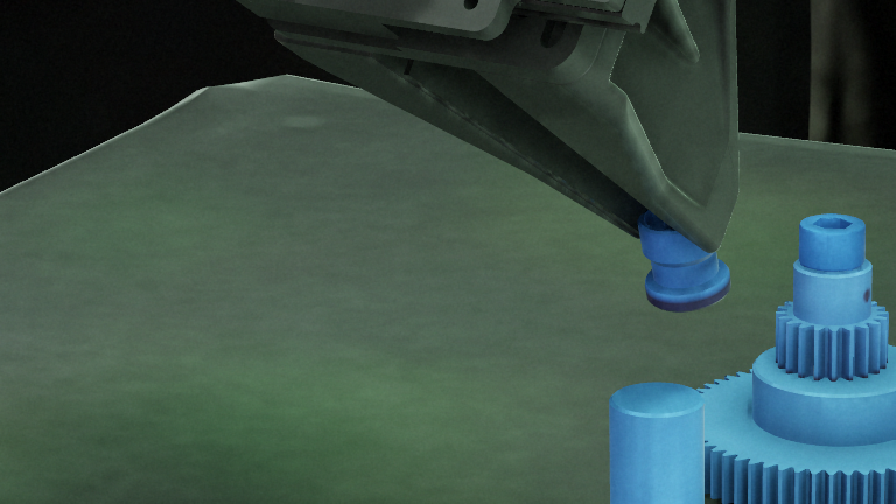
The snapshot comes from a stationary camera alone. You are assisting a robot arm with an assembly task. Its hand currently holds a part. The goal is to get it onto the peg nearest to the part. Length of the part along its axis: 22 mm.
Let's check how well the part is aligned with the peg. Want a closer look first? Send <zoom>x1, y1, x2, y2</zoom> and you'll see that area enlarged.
<zoom>540, 190, 790, 440</zoom>
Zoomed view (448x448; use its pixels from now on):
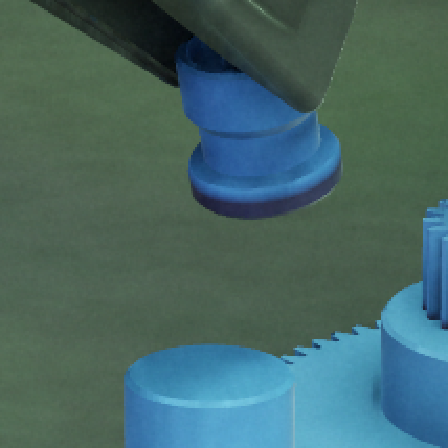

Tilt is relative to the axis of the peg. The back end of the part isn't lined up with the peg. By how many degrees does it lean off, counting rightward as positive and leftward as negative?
-8°

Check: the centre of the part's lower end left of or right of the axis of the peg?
right

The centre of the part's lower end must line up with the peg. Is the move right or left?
left

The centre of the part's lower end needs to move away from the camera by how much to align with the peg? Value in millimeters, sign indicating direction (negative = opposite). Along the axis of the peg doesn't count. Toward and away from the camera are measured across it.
-6.8

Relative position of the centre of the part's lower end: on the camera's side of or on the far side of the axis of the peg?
far side

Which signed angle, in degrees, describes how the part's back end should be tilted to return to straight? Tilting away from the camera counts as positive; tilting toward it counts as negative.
+10°

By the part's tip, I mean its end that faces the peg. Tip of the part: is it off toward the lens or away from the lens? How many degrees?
Away from the lens, 10°

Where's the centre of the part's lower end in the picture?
(267, 182)

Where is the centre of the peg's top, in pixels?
(209, 372)

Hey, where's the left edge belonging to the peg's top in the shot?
(123, 372)

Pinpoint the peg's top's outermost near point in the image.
(209, 403)

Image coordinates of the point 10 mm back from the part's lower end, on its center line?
(252, 89)

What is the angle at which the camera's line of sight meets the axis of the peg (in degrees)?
69°

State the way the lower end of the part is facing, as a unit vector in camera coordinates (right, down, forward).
[0.18, 0.87, 0.46]

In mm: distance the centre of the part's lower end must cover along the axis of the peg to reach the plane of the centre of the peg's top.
16.4 mm

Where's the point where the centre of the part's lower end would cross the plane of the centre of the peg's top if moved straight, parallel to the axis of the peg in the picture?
(267, 347)

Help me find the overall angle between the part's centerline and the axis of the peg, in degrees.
13°
